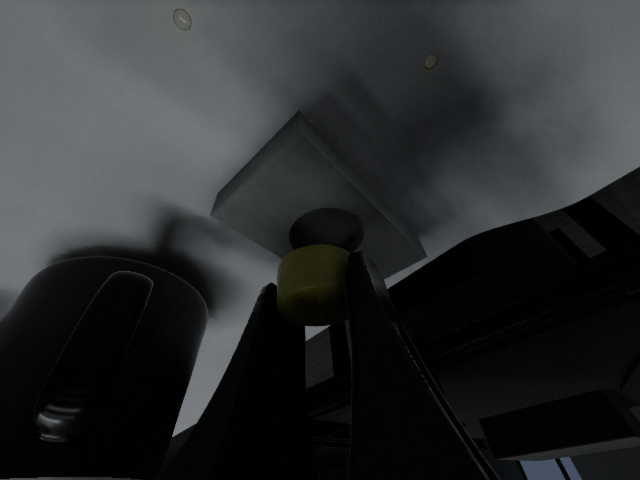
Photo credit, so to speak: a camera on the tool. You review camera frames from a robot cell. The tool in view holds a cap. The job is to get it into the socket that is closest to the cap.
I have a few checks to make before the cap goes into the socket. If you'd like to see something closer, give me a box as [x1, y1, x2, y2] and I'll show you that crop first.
[220, 170, 390, 340]
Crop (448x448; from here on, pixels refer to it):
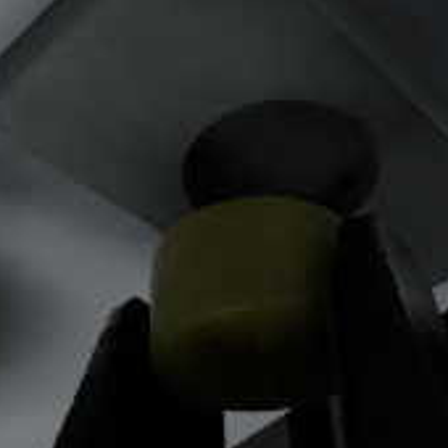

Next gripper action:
Move the cap 5.2 mm right and 3.1 mm away from the camera. Then guide it straight in.
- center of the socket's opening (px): (281, 177)
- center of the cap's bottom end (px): (257, 265)
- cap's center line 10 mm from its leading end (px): (261, 323)
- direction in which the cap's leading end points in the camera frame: [-0.06, -0.73, 0.68]
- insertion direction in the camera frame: [-0.07, -0.71, 0.70]
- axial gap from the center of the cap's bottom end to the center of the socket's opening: 21.1 mm
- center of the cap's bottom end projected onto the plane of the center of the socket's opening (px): (249, 167)
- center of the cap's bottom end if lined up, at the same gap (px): (292, 275)
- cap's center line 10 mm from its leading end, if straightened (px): (261, 322)
